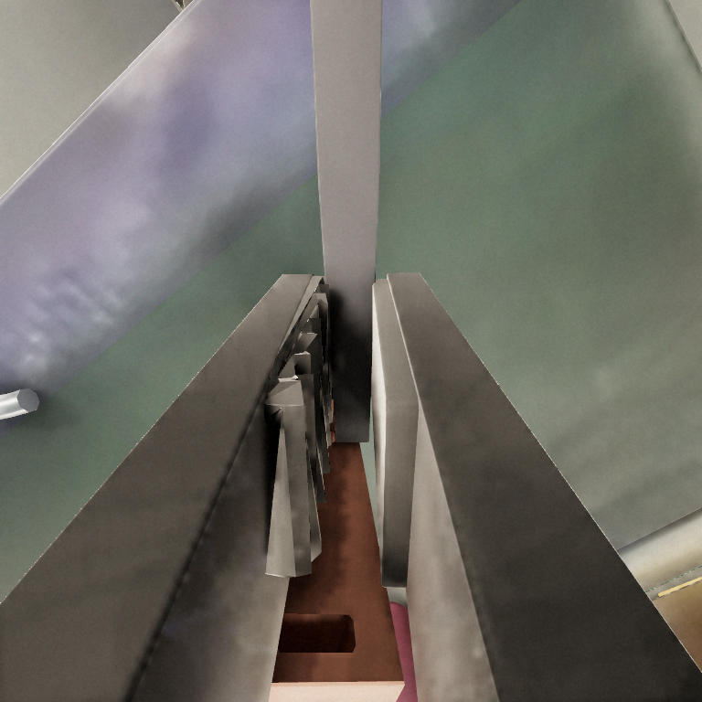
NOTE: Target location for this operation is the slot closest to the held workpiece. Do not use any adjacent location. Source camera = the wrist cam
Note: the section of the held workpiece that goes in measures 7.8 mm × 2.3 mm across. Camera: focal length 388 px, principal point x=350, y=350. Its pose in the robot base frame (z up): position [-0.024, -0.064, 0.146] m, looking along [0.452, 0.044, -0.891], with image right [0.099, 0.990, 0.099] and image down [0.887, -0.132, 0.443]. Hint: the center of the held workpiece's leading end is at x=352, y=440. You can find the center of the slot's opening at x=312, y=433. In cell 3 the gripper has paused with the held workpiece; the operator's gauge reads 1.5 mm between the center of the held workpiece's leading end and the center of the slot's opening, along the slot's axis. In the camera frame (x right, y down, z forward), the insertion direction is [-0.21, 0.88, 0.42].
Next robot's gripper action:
Swing the held workpiece's tail end 14° right and 12° to the near side, pivoting on its leading end. Turn it 8° counterclockwise, as seen from its tail end. Move the held workpiece 8.7 mm left and 0.9 mm to the far side. Then guide it straight in.

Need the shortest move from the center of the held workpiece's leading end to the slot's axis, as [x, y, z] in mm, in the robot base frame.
[-2.6, -7.9, -2.6]

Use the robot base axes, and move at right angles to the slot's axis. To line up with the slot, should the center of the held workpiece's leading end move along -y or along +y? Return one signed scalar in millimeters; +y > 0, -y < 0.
-7.9

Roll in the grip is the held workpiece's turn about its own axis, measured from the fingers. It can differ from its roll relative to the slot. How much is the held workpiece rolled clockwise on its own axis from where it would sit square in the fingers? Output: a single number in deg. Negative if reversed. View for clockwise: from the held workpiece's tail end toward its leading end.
-1

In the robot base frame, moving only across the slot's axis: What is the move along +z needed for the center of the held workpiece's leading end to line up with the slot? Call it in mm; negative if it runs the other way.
-2.6

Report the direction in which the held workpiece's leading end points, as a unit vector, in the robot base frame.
[0.96, -0.11, 0.25]
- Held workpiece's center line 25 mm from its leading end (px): x=351, y=322
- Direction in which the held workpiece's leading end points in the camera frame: [0.01, 0.98, 0.20]
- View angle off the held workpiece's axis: 65°
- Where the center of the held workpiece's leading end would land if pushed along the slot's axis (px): x=350, y=446
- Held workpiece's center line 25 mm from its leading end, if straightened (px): x=381, y=333
